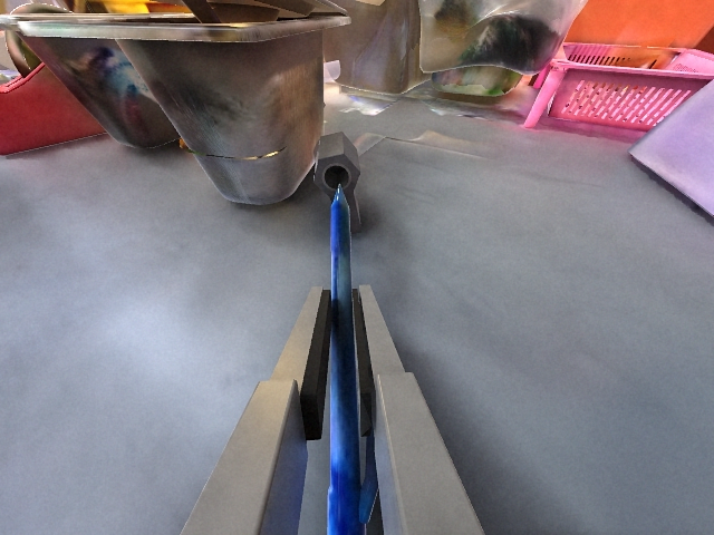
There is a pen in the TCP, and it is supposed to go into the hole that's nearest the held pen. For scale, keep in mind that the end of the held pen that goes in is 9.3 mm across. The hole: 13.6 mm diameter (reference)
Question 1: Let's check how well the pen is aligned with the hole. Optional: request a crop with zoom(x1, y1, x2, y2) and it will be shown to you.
zoom(260, 120, 380, 240)
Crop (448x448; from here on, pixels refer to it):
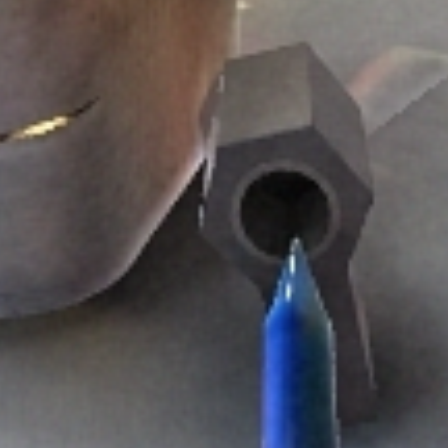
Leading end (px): [296, 240]
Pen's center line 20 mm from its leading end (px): [299, 339]
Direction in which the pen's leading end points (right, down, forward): [-0.06, -0.87, 0.49]
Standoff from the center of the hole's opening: 3 mm

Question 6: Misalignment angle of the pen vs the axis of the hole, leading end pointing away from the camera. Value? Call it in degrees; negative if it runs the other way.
-10.5

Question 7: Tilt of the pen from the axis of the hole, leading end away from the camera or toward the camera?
Toward
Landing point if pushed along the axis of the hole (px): [296, 230]
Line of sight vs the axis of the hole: 27.6 deg
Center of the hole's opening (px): [285, 216]

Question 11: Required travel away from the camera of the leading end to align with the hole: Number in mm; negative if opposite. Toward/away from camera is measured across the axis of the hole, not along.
-2

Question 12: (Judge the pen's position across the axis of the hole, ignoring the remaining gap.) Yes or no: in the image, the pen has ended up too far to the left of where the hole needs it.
No

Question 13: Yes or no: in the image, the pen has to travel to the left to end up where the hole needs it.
Yes
